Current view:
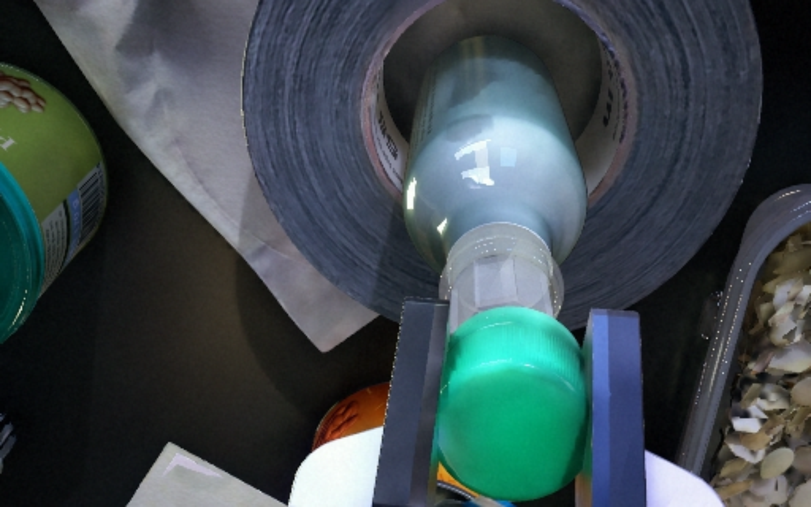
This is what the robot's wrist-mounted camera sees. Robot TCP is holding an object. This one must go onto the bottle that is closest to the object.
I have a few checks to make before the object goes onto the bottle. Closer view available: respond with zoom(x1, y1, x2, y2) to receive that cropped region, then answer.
zoom(360, 170, 670, 480)
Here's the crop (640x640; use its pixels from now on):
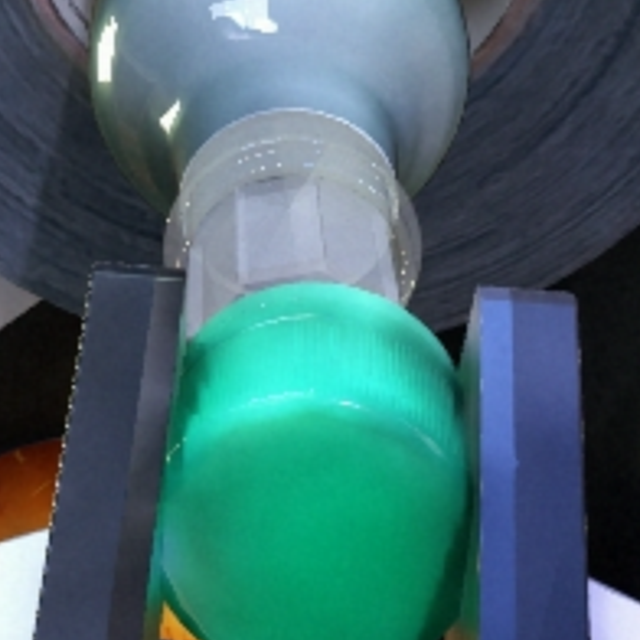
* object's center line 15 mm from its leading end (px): (313, 509)
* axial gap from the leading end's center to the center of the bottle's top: 13 mm
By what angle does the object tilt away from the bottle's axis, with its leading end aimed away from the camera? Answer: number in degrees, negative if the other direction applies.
6
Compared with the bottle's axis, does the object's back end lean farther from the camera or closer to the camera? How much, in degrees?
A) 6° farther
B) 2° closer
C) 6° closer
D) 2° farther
C
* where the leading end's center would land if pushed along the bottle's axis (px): (307, 335)
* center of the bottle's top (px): (300, 355)
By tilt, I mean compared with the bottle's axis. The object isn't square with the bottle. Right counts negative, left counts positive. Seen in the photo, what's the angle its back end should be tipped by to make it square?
-3°
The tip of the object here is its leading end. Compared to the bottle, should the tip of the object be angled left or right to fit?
Left.
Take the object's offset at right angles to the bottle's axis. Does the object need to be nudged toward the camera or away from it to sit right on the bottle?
Away from it
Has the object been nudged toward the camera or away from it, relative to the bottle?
Toward it
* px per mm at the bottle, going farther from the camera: 9.3
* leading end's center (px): (314, 417)
